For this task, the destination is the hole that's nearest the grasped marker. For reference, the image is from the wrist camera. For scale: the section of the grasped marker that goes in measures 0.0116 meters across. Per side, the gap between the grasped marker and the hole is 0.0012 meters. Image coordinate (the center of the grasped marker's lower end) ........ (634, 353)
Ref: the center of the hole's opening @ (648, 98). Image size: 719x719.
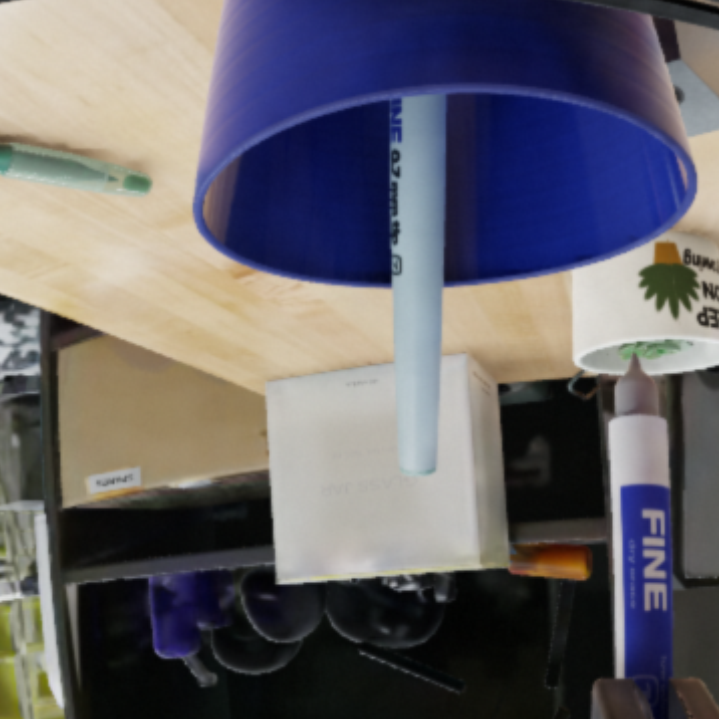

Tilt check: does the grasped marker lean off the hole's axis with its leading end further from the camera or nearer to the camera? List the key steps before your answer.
If it were straight, the grasped marker would be seen about 77° from end-on
It's seen about 69° from end-on
Its tail end leans 77 - 69 = 8° nearer to the camera, so its leading end points further from the camera
So: further

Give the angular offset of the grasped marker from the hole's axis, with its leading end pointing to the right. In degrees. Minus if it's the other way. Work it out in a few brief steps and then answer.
Leading end at (634, 353)
50 mm back along its center line: (642, 598)
If it were straight, that would be at (651, 599)
The difference has a component of 7.4 px to the left
At about 5.06 px/mm, that's 7.4 / 5.06 = 1.5 mm
Its tail end leans asin(1.5 / 50) = 2° that way, so its leading end points to the right
So: 2
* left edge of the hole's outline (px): (616, 101)
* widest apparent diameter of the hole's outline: 64 px
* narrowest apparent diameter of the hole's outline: 30 px
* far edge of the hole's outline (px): (649, 113)
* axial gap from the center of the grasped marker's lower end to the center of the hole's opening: 58.9 mm
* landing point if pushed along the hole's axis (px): (604, 101)
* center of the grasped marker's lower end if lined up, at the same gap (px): (680, 350)
